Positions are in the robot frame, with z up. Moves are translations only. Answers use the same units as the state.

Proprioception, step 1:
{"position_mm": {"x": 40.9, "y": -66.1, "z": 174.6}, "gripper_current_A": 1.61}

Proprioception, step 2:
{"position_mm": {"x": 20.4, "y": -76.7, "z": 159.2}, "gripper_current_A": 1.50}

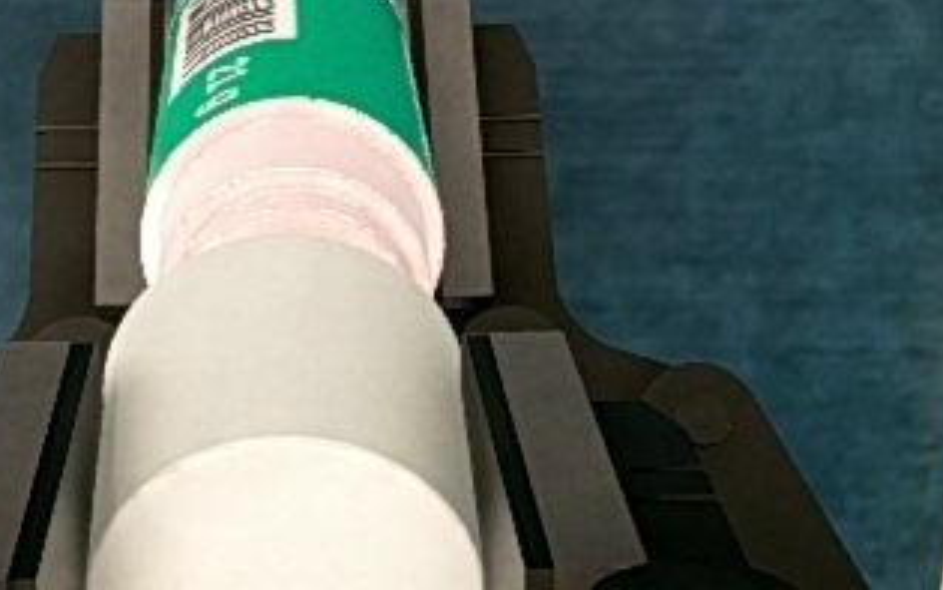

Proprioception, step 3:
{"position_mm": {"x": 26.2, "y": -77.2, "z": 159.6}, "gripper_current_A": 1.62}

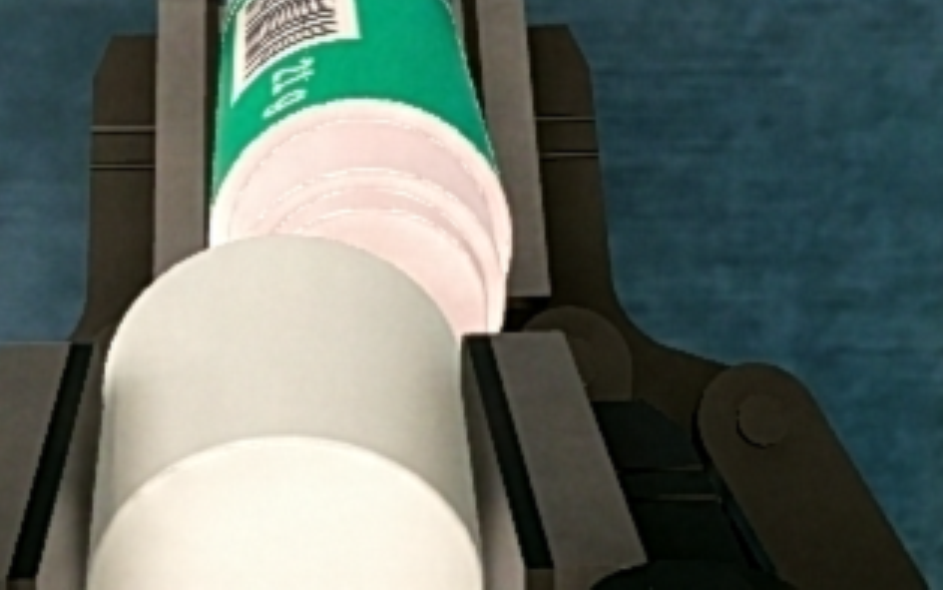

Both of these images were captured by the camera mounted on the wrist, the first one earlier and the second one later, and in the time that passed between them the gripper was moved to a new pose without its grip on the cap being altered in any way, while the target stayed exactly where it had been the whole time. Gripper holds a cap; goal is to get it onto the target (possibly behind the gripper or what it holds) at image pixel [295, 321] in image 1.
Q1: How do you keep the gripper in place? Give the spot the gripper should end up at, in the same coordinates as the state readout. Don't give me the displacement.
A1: {"x": 26.2, "y": -77.2, "z": 159.6}

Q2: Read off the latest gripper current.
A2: 1.62 A

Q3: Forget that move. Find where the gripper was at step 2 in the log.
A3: {"x": 20.4, "y": -76.7, "z": 159.2}

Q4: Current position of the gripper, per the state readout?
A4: {"x": 26.2, "y": -77.2, "z": 159.6}
